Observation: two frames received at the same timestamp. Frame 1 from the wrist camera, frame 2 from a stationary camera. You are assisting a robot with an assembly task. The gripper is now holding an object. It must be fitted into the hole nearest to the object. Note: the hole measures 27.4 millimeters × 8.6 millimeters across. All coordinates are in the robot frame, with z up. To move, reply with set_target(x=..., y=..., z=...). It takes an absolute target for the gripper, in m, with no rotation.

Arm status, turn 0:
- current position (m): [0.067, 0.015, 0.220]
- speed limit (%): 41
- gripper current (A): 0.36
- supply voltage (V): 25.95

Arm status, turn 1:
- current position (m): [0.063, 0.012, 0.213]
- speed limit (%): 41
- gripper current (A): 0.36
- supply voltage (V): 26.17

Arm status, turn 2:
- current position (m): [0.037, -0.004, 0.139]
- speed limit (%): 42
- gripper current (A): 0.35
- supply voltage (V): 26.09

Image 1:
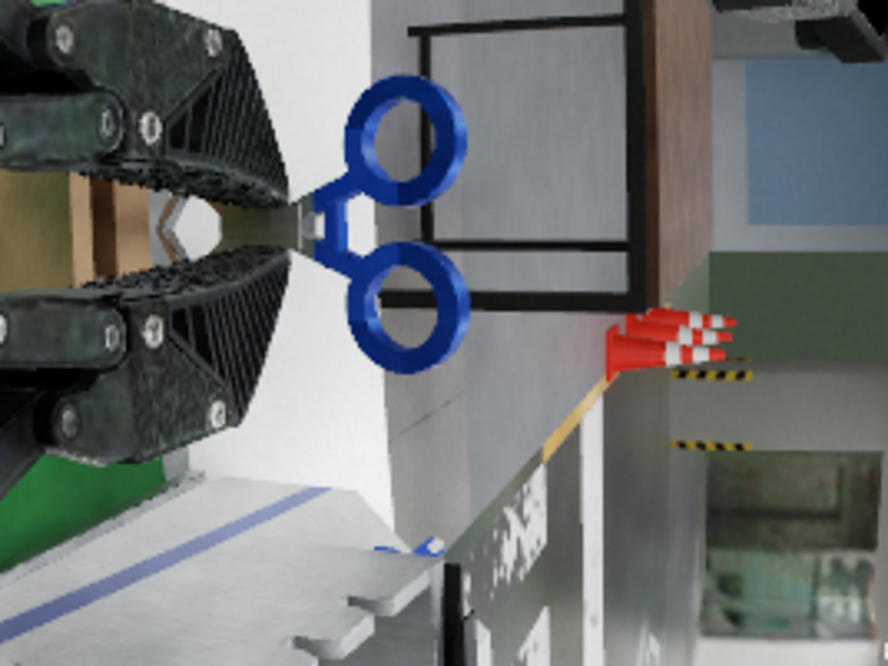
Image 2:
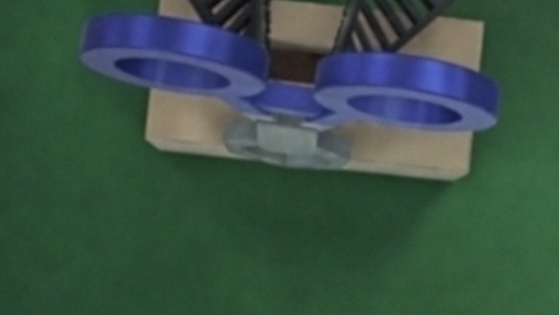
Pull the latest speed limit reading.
42%
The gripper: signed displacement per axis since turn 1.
[-0.026, -0.016, -0.074]
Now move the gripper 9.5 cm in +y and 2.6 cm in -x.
set_target(x=0.011, y=0.091, z=0.139)
